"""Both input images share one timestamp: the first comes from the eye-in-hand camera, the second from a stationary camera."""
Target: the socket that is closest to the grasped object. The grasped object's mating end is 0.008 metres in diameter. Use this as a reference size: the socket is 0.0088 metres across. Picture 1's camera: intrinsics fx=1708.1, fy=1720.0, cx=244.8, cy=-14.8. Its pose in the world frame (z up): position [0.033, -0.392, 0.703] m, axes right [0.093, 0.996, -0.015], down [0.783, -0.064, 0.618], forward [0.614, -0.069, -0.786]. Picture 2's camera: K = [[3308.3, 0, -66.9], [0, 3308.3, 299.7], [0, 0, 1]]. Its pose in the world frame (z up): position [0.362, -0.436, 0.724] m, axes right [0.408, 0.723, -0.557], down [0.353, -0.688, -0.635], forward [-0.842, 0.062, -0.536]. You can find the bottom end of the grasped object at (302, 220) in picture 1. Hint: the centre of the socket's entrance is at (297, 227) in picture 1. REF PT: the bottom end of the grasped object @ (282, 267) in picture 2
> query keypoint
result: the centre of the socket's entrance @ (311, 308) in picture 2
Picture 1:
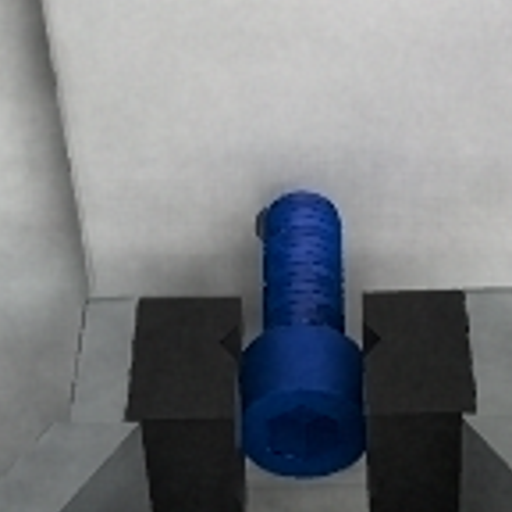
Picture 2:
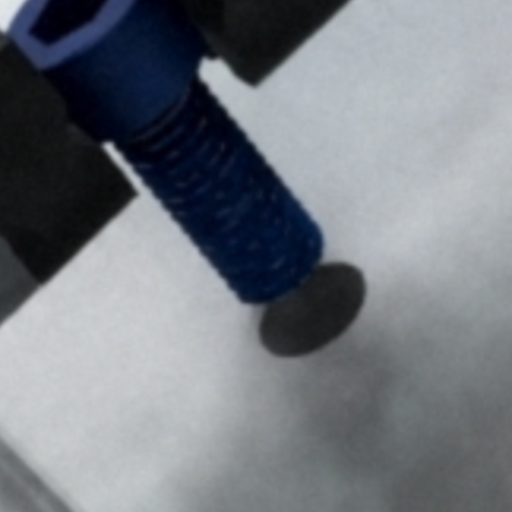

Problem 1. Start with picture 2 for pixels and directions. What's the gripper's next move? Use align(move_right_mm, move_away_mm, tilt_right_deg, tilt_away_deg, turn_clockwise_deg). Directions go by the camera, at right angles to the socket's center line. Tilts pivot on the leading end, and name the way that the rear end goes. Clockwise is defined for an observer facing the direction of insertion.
align(-0.2, -3.4, 1, -3, 0)
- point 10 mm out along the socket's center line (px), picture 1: (298, 299)
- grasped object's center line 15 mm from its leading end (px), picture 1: (303, 327)
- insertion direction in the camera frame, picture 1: [0.02, -0.62, 0.79]
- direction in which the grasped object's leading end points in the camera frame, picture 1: [0.02, -0.58, 0.81]
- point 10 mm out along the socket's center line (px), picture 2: (243, 222)
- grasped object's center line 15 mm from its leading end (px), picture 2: (173, 132)
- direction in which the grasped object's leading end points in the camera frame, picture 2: [0.58, 0.65, 0.49]
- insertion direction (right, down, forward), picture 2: [0.56, 0.63, 0.54]
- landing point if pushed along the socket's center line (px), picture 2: (296, 286)
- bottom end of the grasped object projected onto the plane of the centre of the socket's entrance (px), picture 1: (302, 204)

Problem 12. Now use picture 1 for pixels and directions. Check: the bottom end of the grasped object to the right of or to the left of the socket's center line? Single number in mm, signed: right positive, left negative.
+0.6
